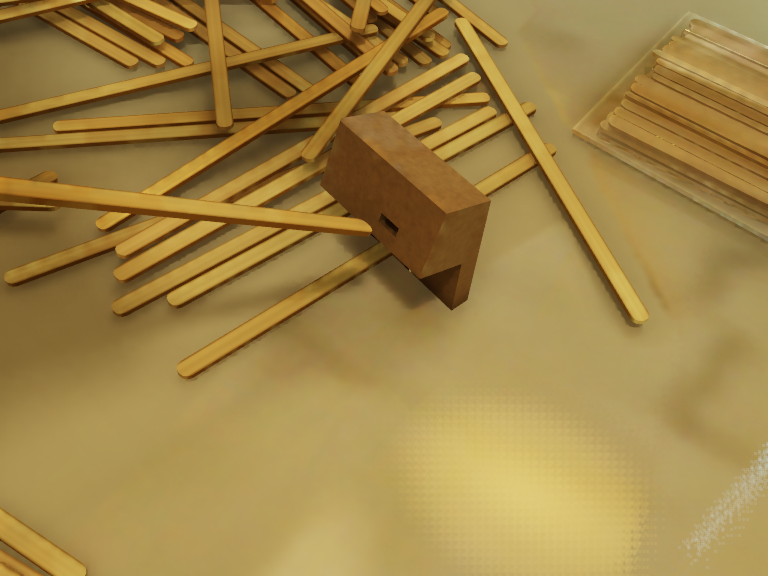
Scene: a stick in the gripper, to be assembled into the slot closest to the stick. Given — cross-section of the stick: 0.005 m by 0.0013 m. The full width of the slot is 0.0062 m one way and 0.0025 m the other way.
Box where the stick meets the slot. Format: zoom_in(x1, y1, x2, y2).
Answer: zoom_in(260, 180, 420, 340)
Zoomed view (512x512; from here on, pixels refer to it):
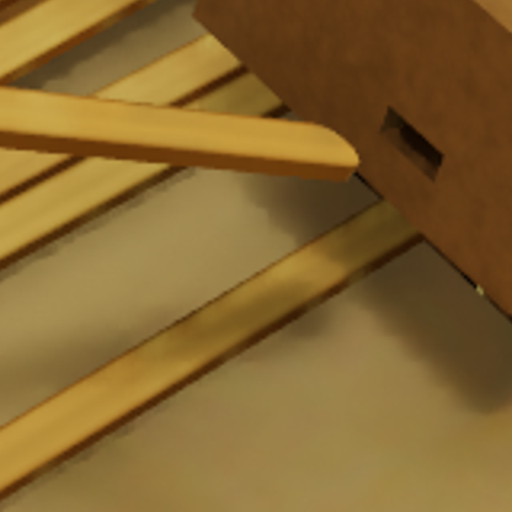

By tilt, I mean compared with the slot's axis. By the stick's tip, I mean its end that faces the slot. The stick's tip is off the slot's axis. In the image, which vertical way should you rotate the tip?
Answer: Up

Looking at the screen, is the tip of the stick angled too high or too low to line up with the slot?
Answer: Too low

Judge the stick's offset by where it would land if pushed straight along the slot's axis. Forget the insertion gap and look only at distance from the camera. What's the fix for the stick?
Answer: Move it away from the camera.

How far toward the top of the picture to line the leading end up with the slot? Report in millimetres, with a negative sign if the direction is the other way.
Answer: -0.6

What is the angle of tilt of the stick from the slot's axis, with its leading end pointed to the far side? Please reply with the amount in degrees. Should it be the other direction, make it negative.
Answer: 7.2

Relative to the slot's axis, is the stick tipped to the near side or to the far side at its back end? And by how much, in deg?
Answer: 7.2° to the near side

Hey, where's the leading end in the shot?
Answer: (347, 154)

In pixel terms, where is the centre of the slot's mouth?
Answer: (411, 143)

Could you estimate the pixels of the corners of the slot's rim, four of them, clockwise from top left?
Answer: (389, 105), (444, 155), (433, 182), (379, 132)

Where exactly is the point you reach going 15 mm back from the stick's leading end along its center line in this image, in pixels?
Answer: (193, 137)

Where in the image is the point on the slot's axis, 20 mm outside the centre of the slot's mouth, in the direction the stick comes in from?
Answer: (205, 204)

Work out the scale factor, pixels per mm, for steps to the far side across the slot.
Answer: 9.3

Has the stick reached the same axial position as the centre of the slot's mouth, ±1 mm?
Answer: No

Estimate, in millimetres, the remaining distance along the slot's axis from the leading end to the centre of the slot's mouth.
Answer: 7.1 mm

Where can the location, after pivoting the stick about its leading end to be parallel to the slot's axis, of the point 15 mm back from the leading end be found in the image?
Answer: (187, 201)

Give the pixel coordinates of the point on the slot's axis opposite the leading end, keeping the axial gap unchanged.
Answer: (341, 164)

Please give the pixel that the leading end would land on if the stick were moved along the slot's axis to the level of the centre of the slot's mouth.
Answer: (417, 133)

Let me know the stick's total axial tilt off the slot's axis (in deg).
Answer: 16.8
